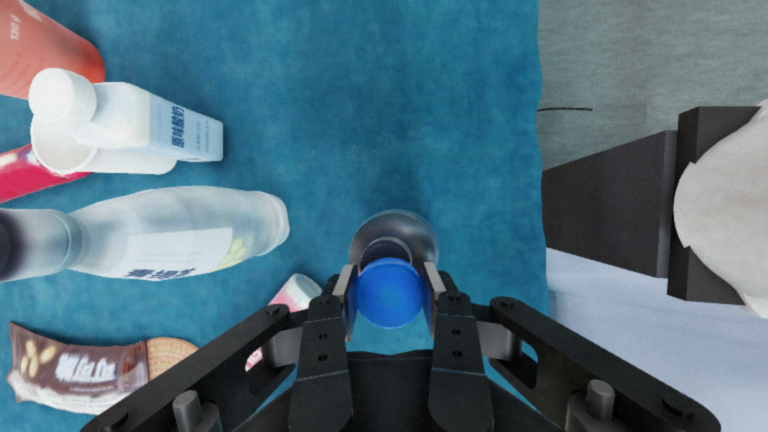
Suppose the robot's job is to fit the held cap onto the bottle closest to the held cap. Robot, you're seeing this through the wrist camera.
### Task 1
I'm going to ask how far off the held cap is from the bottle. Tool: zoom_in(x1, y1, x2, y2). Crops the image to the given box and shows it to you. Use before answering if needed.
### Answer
zoom_in(320, 220, 460, 360)
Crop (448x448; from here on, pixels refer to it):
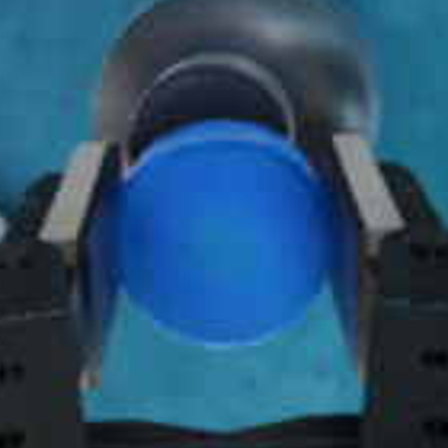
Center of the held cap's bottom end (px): (221, 216)
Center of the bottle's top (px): (206, 146)
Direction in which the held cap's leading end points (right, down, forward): [0.00, -0.02, 1.00]
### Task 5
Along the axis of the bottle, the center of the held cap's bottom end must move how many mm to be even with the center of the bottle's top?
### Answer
Hard to tell when looking along the axis: roughly 0 to 11 mm. A look from the side would settle it.
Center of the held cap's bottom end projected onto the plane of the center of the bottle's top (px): (222, 213)
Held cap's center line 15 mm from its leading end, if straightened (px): (210, 243)
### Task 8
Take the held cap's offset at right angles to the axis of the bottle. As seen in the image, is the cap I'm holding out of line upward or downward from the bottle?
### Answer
downward
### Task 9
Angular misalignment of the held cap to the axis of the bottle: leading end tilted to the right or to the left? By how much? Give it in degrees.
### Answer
Left, 7°
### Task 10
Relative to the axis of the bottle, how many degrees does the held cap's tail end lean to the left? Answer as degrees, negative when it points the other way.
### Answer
-7
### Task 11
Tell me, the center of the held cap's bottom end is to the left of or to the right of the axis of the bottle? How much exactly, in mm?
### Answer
Right, 2.7 mm
